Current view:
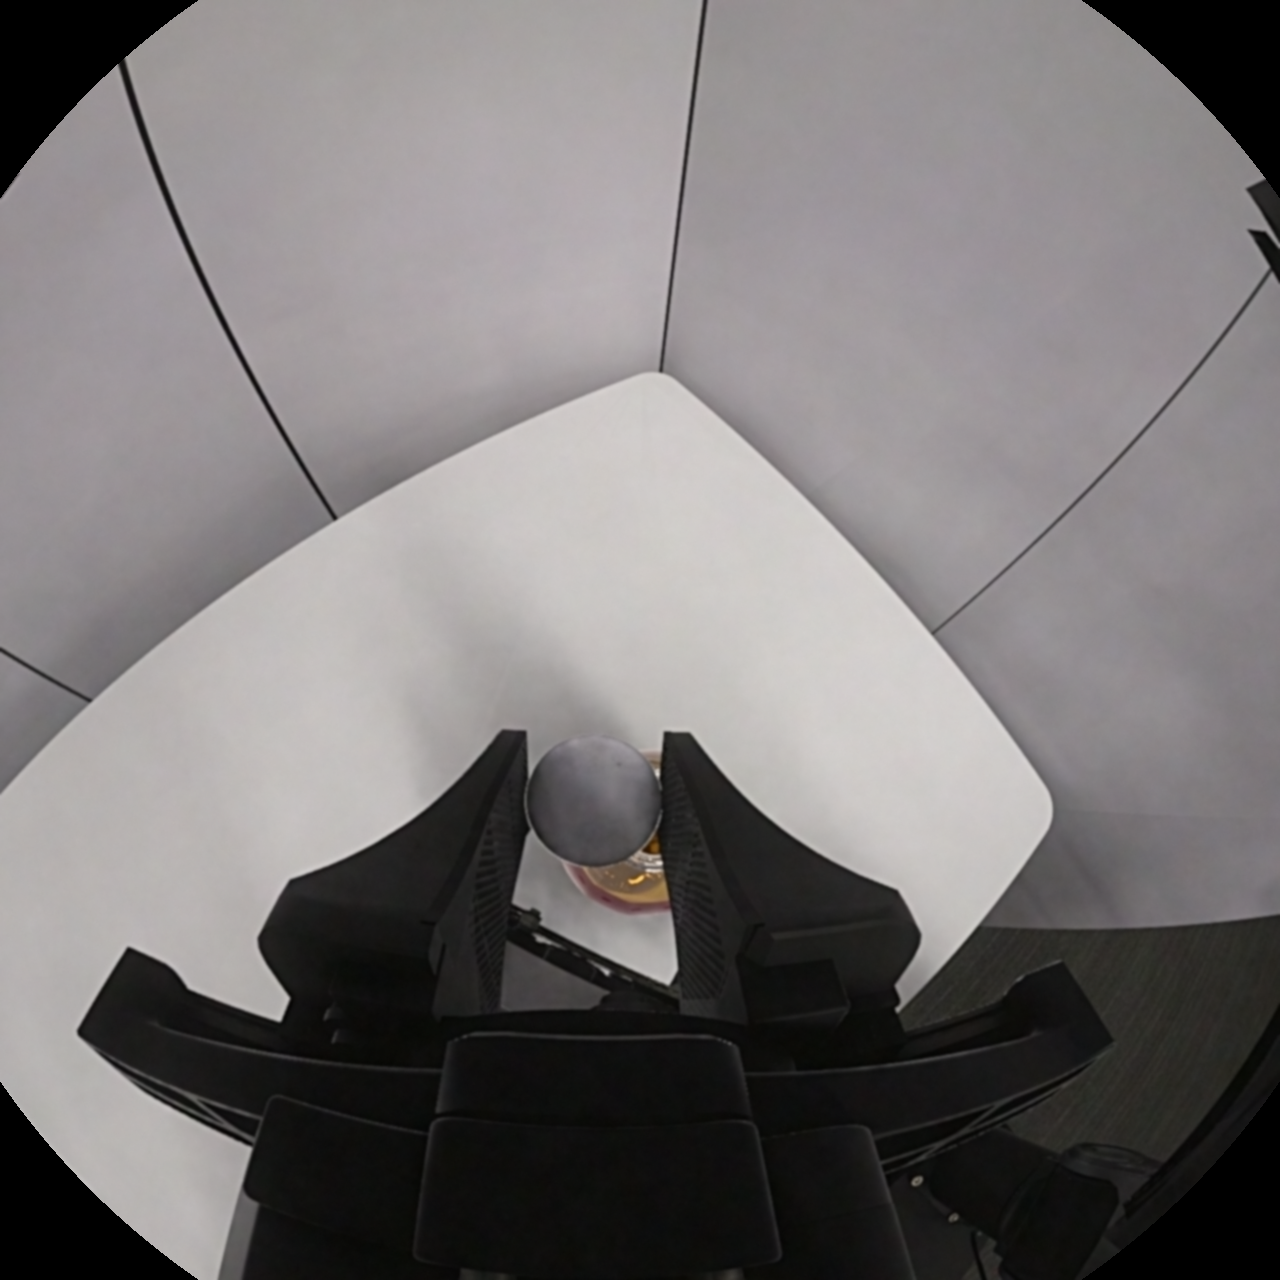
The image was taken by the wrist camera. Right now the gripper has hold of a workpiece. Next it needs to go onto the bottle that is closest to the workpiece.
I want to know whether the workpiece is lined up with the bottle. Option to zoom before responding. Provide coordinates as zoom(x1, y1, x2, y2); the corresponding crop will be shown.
zoom(400, 500, 790, 890)
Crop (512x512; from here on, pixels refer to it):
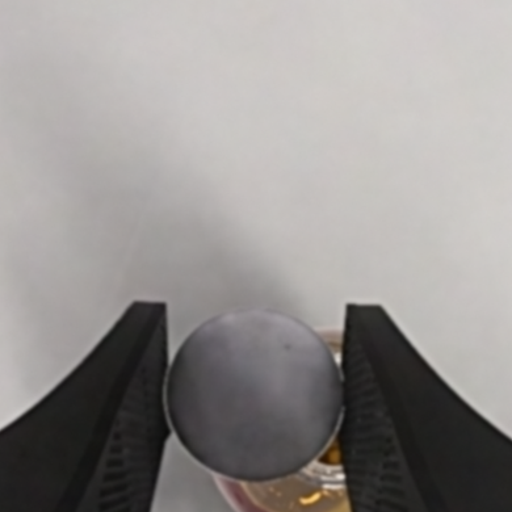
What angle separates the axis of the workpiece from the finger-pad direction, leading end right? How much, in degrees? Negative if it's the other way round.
2
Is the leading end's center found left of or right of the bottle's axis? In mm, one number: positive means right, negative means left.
-16.7
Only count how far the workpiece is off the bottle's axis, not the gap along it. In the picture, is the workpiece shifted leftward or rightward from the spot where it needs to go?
It's shifted leftward.
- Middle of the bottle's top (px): (340,411)
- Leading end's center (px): (255,401)
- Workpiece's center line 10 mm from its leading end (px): (254,394)
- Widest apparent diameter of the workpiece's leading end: 165 px
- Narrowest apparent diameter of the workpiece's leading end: 160 px
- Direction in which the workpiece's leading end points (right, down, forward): [-0.05, 0.41, 0.91]
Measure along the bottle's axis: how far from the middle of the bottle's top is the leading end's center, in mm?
Can't tell exactly when looking along the axis: about 5 to 20 mm. A side view would help.
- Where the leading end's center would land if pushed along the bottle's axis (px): (257,409)
